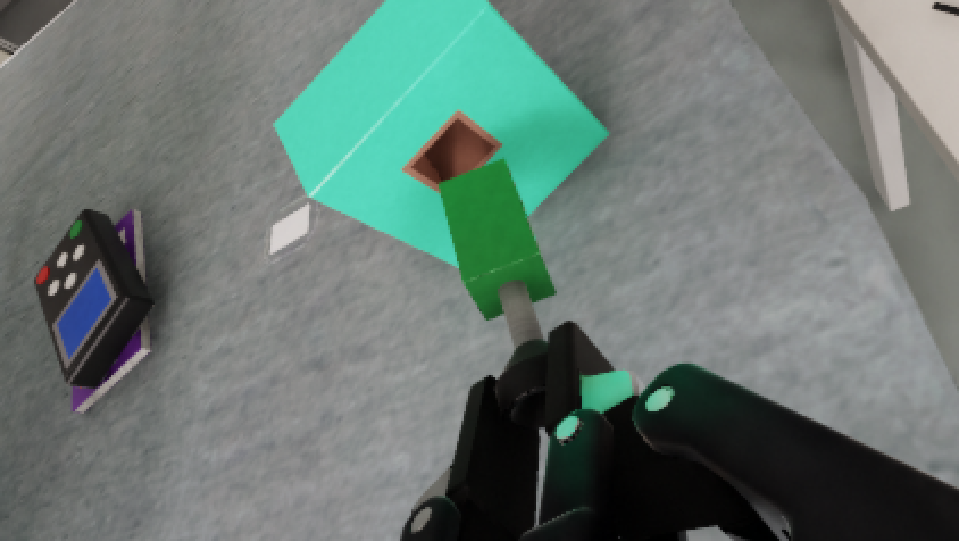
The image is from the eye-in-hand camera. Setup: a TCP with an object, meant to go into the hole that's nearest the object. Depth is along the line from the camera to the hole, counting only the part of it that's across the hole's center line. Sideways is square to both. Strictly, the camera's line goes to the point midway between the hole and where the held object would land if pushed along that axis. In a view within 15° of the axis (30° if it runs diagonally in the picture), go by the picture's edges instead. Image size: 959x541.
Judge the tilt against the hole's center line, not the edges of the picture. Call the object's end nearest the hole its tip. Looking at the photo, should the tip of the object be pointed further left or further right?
It should be pointed further left.
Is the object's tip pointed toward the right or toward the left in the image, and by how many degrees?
Toward the right, 14.7°
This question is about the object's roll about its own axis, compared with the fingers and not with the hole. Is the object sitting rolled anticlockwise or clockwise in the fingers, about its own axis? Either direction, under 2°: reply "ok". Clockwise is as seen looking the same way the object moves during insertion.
Clockwise
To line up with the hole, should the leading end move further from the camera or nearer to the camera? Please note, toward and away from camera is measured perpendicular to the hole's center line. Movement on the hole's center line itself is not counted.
Further
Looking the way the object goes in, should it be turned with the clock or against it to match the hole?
Against it
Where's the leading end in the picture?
[481, 192]
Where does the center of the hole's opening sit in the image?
[454, 156]
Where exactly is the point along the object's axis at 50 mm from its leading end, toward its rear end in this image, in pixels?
[523, 325]
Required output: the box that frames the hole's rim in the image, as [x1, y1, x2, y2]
[410, 117, 494, 192]
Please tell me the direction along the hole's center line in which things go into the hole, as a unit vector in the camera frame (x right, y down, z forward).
[-0.49, -0.58, 0.65]
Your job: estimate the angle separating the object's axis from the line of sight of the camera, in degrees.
47.8°
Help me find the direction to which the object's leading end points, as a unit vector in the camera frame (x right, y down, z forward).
[-0.25, -0.67, 0.70]
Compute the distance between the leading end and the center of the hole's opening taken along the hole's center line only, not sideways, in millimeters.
21.4 mm
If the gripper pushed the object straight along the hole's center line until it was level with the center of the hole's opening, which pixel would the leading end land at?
[451, 153]
